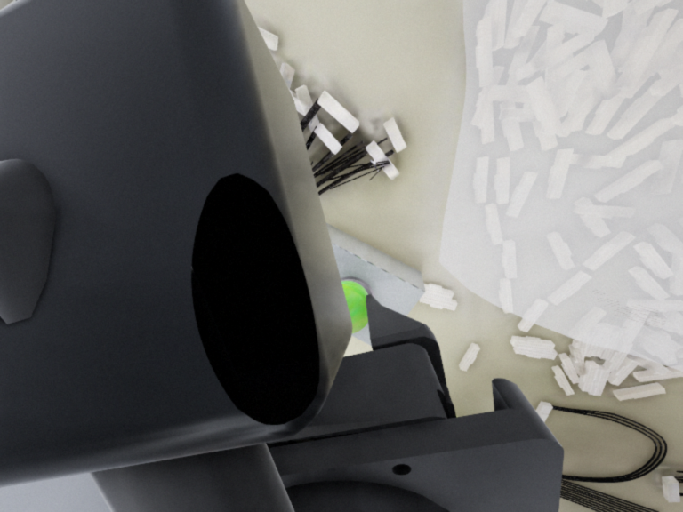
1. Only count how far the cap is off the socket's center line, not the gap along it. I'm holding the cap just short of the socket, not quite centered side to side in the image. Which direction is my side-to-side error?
Leftward.

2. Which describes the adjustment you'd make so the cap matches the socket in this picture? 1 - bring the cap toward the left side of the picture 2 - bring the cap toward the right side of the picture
2

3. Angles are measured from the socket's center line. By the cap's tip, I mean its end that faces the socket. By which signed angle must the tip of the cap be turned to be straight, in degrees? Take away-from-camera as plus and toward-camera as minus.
-10°

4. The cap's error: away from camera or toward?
Toward the camera.

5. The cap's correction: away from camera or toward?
Away from the camera.

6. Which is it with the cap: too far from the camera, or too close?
Too close to the camera, 7.4 mm.

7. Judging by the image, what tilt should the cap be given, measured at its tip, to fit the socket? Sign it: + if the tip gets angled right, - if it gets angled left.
5°
